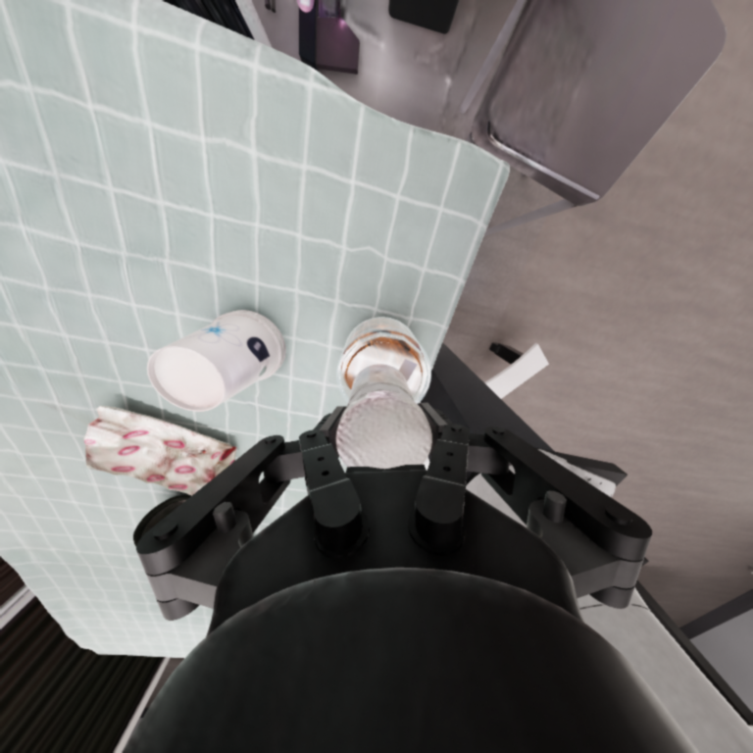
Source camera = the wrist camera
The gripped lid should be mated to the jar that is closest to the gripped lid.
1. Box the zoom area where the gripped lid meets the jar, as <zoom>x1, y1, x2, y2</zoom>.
<zoom>330, 350, 460, 480</zoom>
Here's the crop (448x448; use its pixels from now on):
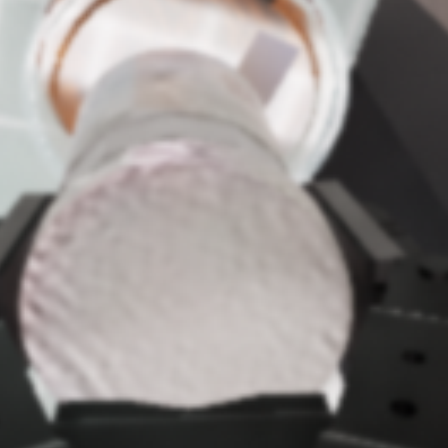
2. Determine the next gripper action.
Swing the gripped lid's back end 8° away from the camera, pivoting on its leading end. Shift the gripped lid 3.1 mm away from the camera. Then guide it straight on.
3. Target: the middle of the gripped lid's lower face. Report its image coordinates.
(183, 283)
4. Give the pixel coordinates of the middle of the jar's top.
(178, 242)
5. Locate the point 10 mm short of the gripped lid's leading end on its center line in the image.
(185, 315)
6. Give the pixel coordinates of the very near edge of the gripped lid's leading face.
(173, 139)
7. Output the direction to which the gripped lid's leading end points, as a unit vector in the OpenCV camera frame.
[0.00, -0.29, 0.96]
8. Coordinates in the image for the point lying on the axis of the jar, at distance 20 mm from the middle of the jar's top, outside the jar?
(183, 312)
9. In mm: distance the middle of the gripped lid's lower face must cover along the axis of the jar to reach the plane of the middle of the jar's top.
16.1 mm
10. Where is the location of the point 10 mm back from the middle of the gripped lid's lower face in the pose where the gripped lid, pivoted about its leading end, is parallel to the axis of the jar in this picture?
(186, 322)
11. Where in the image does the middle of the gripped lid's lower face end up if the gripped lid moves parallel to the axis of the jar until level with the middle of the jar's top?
(179, 229)
